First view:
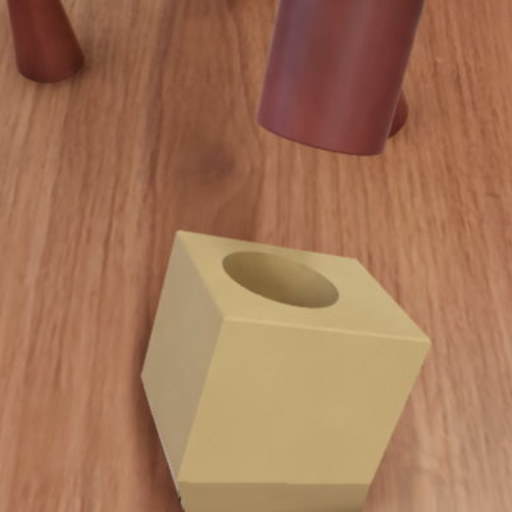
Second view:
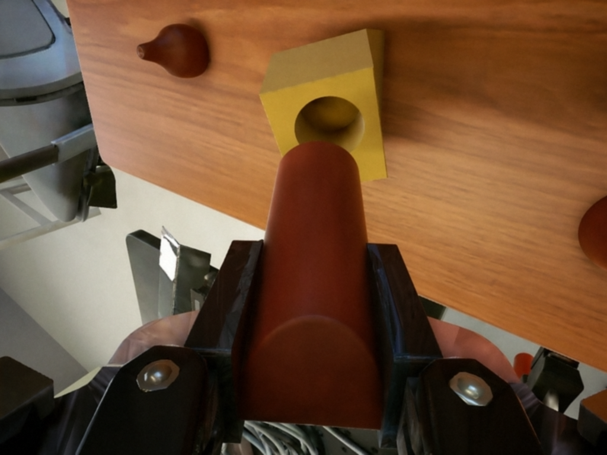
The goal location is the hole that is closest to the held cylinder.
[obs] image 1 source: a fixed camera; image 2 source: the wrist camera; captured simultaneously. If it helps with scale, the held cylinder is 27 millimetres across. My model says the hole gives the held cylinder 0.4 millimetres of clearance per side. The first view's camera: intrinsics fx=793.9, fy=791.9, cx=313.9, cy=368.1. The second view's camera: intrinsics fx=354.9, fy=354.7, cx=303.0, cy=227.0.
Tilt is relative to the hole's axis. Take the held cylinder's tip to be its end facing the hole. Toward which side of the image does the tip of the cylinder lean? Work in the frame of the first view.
Right

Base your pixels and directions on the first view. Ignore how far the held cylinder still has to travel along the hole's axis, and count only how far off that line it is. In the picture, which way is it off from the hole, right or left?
left

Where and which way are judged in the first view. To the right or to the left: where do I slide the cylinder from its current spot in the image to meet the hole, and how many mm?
To the right, 1 mm

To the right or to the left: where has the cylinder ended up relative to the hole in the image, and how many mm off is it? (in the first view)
To the left, 1 mm

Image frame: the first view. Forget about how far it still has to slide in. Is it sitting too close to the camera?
Yes

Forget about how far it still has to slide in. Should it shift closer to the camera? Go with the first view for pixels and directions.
No
